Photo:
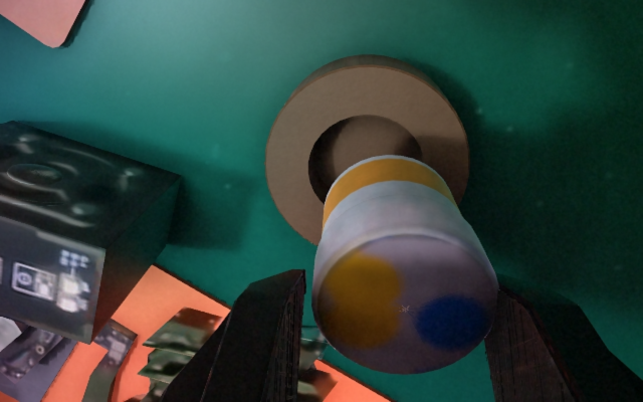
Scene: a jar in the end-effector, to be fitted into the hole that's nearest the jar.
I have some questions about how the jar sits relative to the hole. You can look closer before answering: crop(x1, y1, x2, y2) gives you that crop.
crop(310, 70, 600, 360)
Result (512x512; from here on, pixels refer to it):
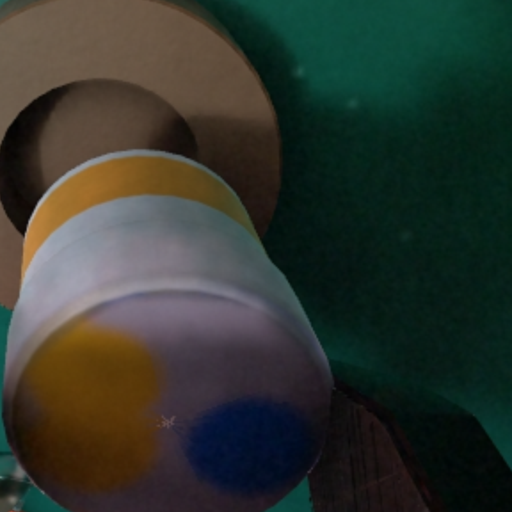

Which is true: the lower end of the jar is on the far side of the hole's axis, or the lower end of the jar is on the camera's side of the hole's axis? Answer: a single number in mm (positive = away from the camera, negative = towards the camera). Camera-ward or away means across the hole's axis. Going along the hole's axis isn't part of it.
3

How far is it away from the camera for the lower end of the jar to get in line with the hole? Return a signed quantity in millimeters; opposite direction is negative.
-3

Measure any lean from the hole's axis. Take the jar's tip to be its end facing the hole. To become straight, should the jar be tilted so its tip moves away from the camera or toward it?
It should be tilted so its tip moves away from the camera.

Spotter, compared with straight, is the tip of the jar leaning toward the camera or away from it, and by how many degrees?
Toward the camera, 2.0°
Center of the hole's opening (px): (97, 176)
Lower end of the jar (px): (136, 249)
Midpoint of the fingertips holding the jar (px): (153, 339)
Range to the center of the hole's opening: 14.6 cm
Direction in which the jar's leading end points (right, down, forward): [0.06, -0.43, 0.90]
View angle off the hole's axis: 19.8°
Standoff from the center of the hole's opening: 22 mm
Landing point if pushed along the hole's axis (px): (131, 193)
